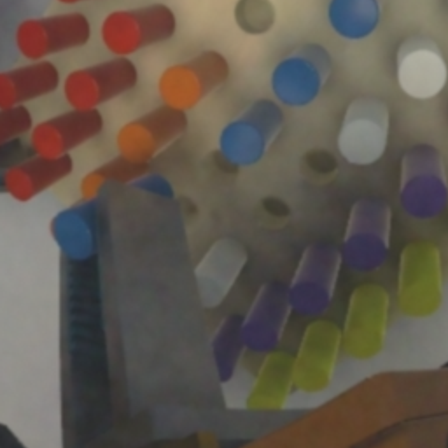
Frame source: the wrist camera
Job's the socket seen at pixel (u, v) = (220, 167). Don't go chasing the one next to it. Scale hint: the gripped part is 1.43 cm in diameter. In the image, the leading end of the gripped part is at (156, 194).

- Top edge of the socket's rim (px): (220, 150)
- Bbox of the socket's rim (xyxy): [203, 149, 238, 184]
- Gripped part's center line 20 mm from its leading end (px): (118, 213)
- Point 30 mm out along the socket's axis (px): (191, 199)
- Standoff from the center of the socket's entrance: 36.2 mm
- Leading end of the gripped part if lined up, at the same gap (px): (184, 207)
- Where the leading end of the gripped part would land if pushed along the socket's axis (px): (196, 156)
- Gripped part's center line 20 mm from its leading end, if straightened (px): (127, 220)

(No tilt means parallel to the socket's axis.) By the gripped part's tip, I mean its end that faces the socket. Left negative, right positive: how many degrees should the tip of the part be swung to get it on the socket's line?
-9°

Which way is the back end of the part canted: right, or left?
It's canted left.

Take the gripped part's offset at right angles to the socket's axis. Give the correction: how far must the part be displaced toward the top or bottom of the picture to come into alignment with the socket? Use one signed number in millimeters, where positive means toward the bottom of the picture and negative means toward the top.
+3.0 mm

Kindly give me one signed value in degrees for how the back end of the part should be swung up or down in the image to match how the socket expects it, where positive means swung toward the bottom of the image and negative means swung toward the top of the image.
+4°
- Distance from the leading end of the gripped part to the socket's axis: 10.1 mm
